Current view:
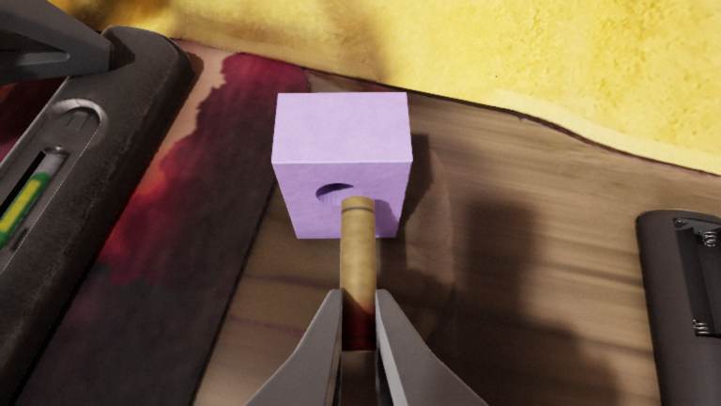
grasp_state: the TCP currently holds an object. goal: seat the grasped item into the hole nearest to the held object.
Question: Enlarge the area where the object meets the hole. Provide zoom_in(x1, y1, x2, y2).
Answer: zoom_in(200, 110, 440, 350)
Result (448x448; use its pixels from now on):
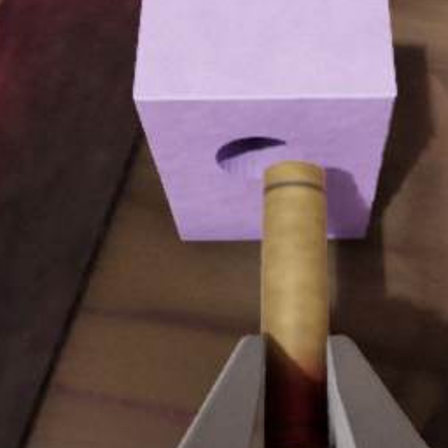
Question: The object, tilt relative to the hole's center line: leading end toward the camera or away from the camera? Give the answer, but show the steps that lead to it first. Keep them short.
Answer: Leading end at (293, 165)
30 mm back along its center line: (295, 349)
If it were straight, that would be at (297, 346)
The difference has a component of 3.7 px away from the camera
At about 1.78 px/mm, that's 3.7 / 1.78 = 2.1 mm
Its rear end leans asin(2.1 / 30) = 4° that way, so its leading end points toward the camera
So: Toward
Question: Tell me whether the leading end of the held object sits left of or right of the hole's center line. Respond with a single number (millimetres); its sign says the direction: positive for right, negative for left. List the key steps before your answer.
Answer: Leading end at (293, 165), hole at (258, 158)
Gap along the axis ≈ 7.6 mm
Pushed straight in, it lands at (293, 125)
Its miss has a component of 34.8 px right
Scale that way ≈ 5.67 px/mm
Offset = 34.8 / 5.67 = 6.1 mm
So: 6.1
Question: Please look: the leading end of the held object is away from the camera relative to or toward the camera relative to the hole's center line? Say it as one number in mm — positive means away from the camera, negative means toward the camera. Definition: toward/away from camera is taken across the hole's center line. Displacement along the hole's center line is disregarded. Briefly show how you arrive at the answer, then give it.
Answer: Leading end at (293, 165), hole at (258, 158)
Gap along the axis ≈ 7.6 mm
Pushed straight in, it lands at (293, 125)
Its miss has a component of 32.7 px toward the camera
Scale that way ≈ 2.86 px/mm
Offset = 32.7 / 2.86 = 11.4 mm
So: -11.4
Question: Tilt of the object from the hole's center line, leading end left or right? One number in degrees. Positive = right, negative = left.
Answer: 0
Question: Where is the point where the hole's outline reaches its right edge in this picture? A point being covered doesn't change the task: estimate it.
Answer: (301, 158)
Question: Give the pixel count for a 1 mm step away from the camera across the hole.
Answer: 2.7
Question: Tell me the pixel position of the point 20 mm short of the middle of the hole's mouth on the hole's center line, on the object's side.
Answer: (257, 261)
